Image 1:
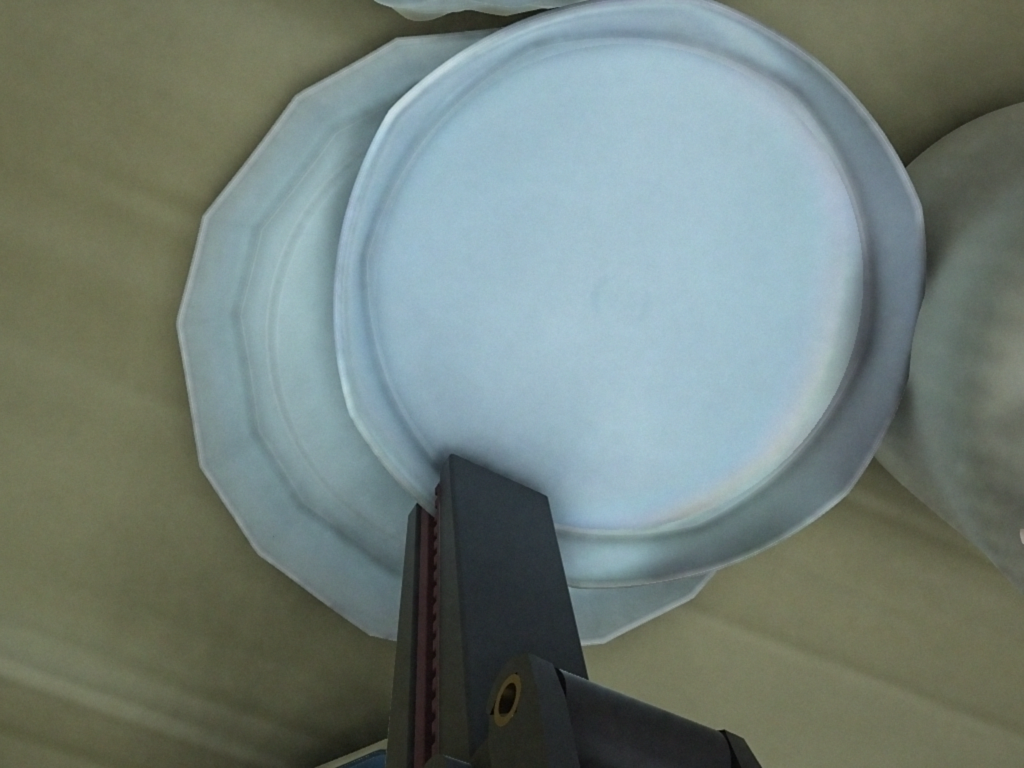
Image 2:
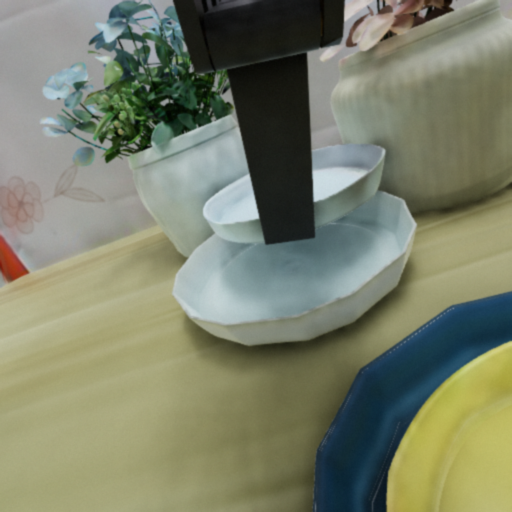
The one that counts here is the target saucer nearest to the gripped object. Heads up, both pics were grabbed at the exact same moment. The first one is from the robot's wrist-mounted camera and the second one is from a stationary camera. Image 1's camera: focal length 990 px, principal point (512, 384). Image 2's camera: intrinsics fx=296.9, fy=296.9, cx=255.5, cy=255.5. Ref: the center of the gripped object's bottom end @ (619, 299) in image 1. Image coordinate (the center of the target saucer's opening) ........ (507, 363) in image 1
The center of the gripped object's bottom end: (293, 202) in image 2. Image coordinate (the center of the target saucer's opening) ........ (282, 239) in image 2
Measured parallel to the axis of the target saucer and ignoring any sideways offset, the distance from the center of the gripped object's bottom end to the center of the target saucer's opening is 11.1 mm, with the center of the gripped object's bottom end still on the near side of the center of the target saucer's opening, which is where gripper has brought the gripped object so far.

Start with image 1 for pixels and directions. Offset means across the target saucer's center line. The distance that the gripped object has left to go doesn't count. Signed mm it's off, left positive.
-22.0 mm
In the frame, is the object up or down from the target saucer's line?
It's up from the line in the frame.
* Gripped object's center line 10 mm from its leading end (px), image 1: (626, 307)
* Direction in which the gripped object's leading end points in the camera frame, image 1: [-0.03, -0.24, 0.97]
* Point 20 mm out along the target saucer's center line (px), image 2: (271, 208)
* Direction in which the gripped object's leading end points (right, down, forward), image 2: [0.34, 0.82, 0.45]
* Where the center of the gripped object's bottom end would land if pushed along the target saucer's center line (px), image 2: (298, 218)
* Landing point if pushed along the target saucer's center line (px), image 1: (611, 291)
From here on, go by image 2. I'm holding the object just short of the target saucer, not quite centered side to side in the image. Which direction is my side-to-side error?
Rightward.
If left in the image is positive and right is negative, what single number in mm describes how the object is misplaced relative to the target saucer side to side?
-13.3 mm
